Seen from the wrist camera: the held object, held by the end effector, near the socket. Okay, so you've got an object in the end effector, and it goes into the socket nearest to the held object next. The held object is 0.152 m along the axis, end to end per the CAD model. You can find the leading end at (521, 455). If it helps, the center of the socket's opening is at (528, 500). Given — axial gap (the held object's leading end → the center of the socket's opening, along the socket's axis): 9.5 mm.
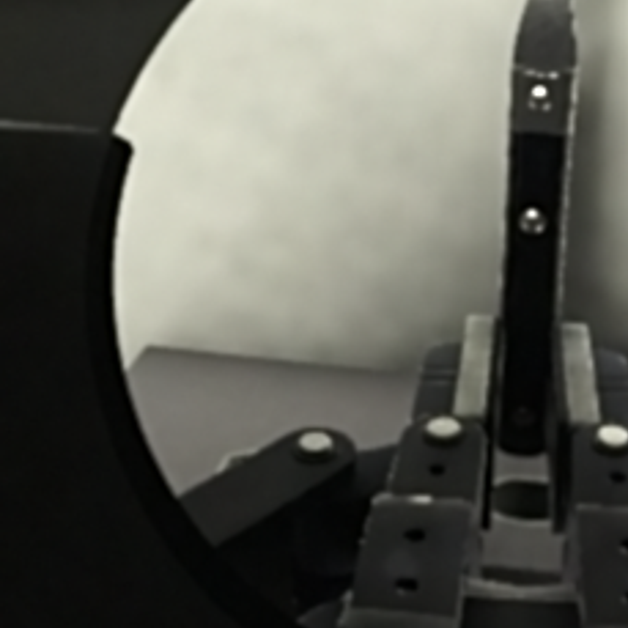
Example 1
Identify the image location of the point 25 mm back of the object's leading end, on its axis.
(527, 347)
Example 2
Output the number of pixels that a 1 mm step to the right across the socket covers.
4.9
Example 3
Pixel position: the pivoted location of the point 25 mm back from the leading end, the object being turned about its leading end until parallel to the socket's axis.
(527, 347)
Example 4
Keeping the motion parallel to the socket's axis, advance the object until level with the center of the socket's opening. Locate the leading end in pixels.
(520, 492)
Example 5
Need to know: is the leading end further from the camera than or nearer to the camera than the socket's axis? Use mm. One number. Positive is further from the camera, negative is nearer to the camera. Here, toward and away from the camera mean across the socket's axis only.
2.2
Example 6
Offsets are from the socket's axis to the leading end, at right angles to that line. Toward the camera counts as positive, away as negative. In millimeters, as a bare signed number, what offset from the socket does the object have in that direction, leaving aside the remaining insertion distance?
-2.2
